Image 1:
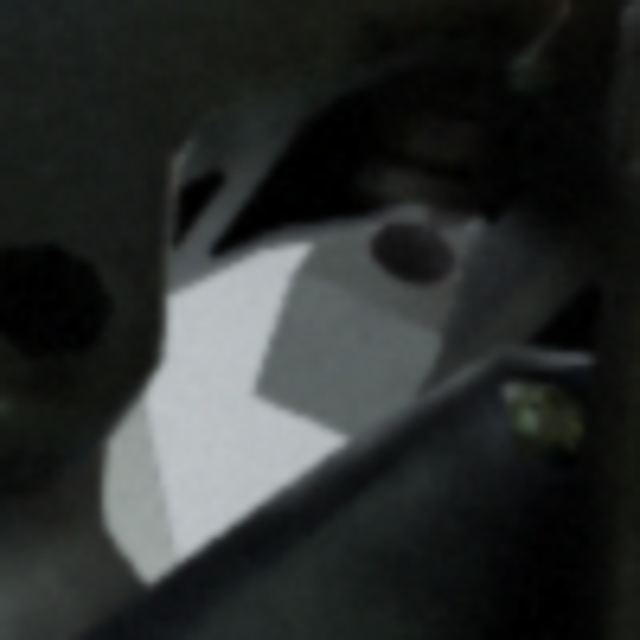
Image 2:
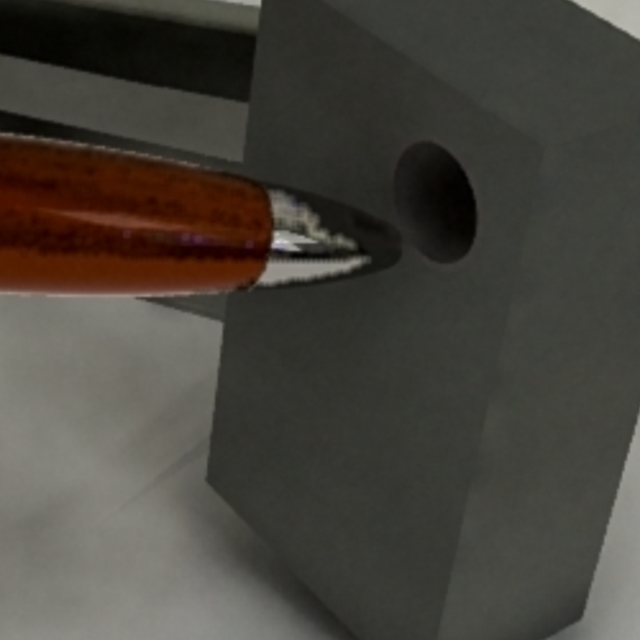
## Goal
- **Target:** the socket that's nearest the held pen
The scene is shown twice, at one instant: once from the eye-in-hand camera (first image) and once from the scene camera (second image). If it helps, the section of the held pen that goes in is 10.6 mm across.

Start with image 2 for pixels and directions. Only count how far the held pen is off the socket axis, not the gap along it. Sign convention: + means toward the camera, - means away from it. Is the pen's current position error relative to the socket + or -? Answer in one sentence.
The error is -.
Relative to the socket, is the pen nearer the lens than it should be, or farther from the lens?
Farther
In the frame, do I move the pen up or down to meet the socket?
up
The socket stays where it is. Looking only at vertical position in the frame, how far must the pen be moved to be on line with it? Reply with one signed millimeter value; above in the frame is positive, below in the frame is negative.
+2.8 mm
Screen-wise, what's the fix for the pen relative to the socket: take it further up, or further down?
Take it further up on the screen.
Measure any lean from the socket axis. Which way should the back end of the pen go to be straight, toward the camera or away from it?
Toward the camera, by 5°.
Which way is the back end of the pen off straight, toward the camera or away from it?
Away from the camera, by 5°.
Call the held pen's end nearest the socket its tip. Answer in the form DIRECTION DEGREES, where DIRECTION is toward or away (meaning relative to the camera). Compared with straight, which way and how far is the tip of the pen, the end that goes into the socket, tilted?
toward 5
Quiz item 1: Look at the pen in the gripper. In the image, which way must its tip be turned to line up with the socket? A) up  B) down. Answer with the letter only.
A
